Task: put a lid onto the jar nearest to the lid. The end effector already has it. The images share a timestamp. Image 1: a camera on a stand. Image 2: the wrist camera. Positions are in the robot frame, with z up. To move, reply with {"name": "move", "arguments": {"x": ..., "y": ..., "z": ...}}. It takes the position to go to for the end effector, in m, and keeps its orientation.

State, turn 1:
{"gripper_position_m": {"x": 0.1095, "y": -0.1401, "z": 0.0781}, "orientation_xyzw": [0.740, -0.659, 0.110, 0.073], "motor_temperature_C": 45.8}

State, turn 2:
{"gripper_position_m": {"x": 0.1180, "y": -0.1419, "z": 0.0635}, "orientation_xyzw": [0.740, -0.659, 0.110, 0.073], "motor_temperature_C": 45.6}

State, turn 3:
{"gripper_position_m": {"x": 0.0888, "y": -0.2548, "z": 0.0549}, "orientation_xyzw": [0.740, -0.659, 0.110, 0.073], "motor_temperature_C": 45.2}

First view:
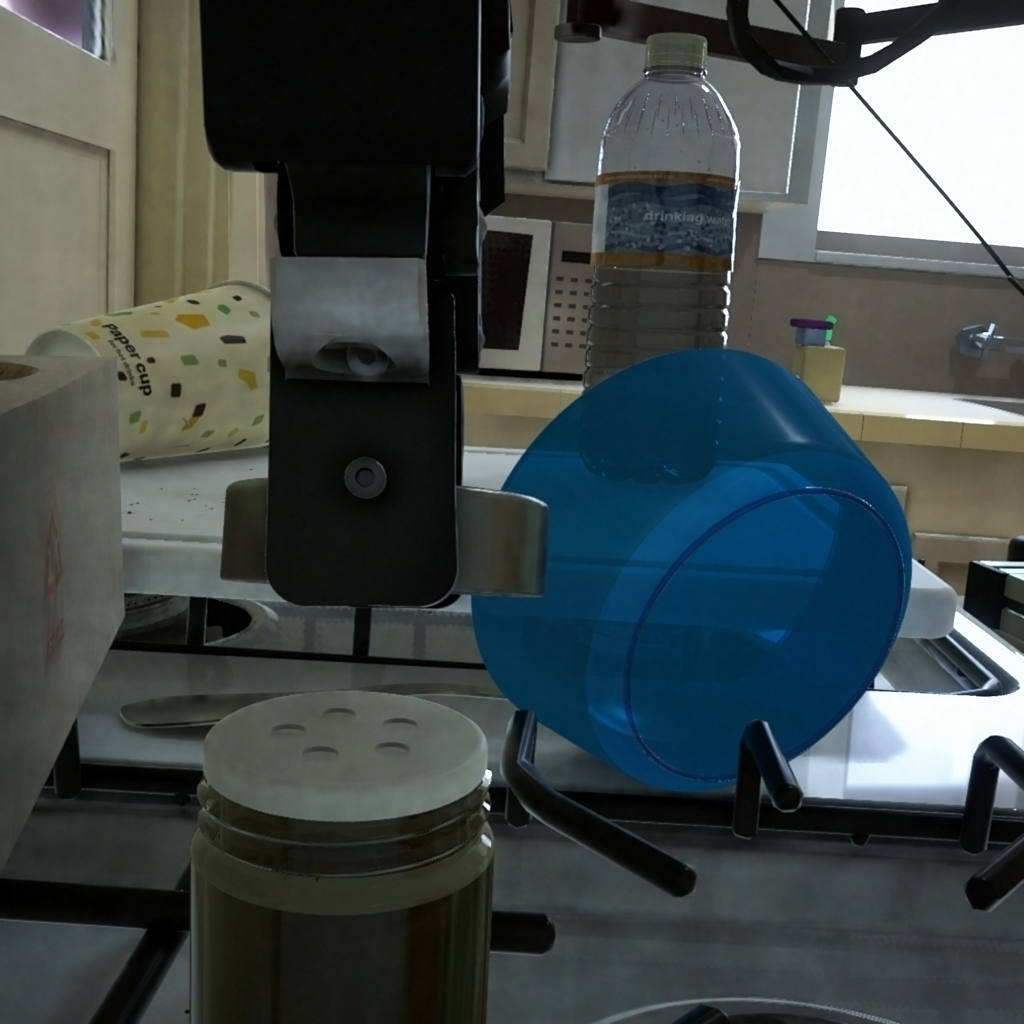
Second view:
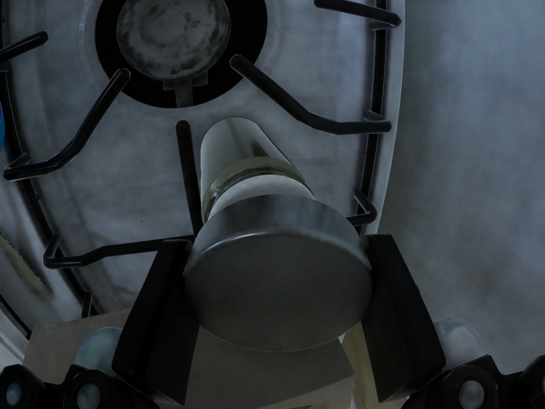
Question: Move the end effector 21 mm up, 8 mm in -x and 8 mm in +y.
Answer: {"name": "move", "arguments": {"x": 0.0808, "y": -0.2468, "z": 0.0759}}
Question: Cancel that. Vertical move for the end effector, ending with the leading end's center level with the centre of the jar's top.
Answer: {"name": "move", "arguments": {"x": 0.0888, "y": -0.2548, "z": 0.0344}}
